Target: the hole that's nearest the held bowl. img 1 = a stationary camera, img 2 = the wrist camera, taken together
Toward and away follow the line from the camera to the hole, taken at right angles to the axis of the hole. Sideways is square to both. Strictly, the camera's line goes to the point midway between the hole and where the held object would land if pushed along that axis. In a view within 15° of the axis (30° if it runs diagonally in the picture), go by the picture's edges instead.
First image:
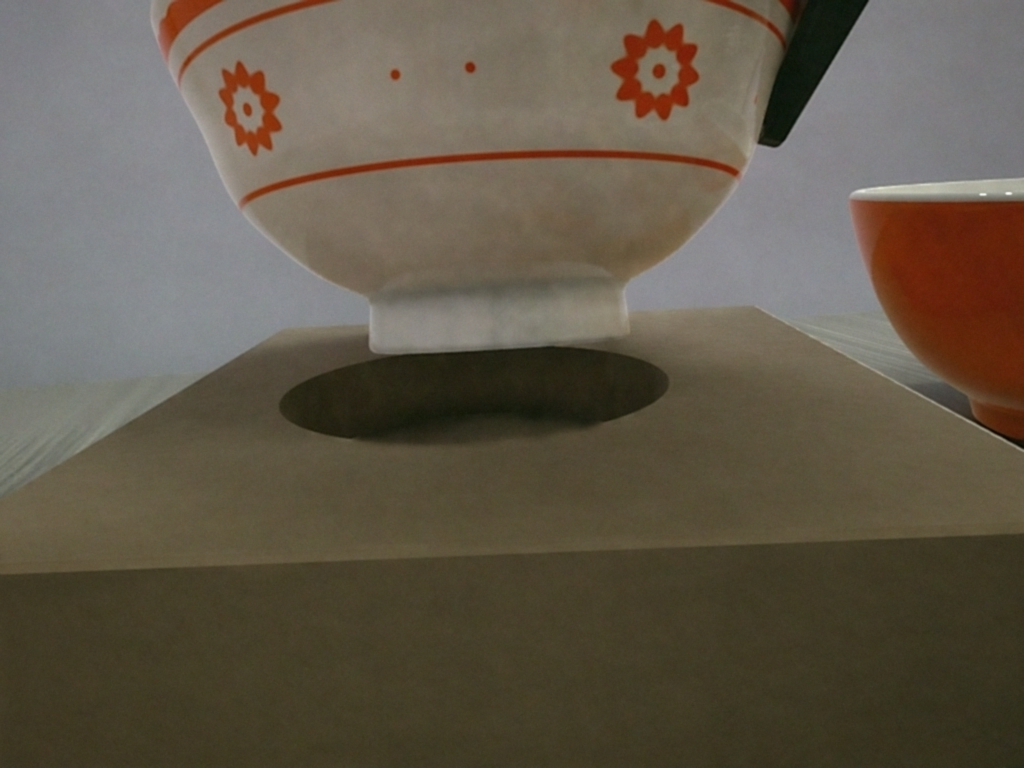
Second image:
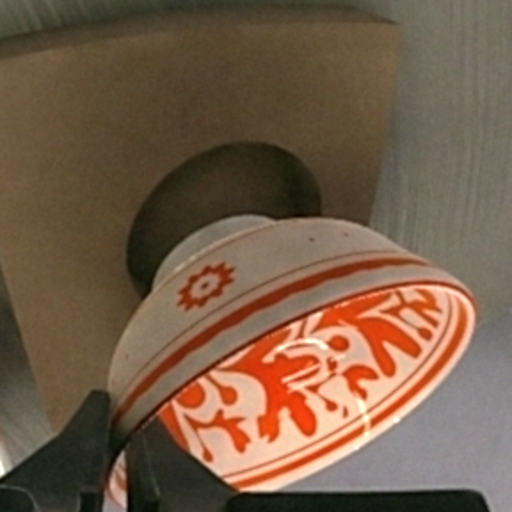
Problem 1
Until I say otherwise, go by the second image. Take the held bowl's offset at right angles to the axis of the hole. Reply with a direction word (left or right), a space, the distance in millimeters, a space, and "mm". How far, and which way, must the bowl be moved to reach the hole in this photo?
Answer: right 8.2 mm
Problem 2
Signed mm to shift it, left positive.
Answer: -8.2 mm
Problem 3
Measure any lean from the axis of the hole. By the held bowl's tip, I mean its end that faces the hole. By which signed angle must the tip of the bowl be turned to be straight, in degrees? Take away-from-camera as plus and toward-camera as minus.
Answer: +8.6°
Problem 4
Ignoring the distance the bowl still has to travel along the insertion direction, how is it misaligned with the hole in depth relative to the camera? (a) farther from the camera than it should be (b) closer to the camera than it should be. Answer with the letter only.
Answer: a
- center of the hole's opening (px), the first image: (475, 383)
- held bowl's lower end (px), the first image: (500, 345)
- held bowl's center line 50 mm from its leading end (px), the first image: (484, 84)
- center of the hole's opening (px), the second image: (230, 240)
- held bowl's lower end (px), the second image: (223, 272)
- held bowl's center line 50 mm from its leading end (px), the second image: (291, 398)
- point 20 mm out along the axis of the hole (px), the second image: (257, 276)
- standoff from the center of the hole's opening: 5.5 mm
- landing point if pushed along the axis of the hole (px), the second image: (216, 263)
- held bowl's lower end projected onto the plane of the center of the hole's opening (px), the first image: (501, 372)
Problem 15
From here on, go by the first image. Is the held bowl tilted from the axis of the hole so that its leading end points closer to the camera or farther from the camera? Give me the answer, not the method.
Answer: closer
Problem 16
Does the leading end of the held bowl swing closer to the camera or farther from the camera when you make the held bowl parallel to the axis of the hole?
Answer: farther
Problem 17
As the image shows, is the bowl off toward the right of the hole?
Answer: Yes
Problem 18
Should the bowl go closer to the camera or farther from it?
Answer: Closer
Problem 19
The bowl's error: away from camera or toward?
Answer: Away from the camera.
